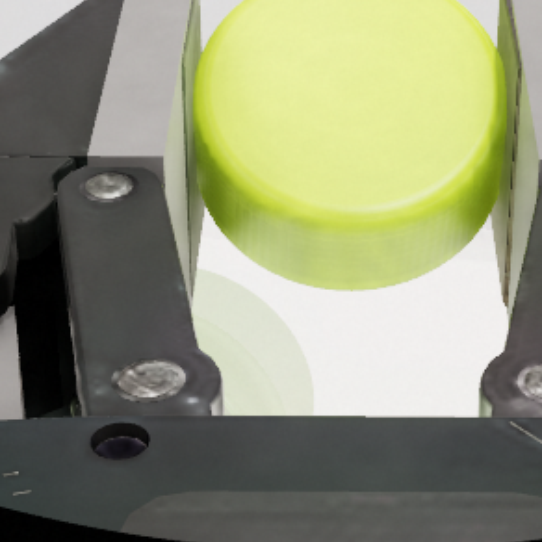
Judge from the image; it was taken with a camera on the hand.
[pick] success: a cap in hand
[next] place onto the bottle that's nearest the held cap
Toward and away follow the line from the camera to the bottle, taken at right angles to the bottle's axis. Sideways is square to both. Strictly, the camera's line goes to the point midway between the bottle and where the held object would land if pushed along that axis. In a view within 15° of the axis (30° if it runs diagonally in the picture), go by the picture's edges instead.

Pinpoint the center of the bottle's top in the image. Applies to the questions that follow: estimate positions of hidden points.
(196, 374)
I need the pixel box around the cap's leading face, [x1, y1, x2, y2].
[194, 28, 503, 292]
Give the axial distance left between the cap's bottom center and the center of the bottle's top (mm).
21 mm
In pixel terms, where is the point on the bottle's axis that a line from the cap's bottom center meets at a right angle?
(277, 261)
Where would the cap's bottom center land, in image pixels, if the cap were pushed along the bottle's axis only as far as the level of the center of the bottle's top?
(267, 269)
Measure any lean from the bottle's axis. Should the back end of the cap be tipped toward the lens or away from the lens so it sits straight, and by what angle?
Away from the lens, 17°
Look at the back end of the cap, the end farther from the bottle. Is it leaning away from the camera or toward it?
Toward it
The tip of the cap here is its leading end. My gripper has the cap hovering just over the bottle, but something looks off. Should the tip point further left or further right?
Further left.
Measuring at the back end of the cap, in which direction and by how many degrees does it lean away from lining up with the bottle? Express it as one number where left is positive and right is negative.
+17°
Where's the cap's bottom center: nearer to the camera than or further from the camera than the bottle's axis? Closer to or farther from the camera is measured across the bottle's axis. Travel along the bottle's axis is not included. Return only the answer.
Further
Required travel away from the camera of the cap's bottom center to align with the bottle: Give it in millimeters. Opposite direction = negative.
-16
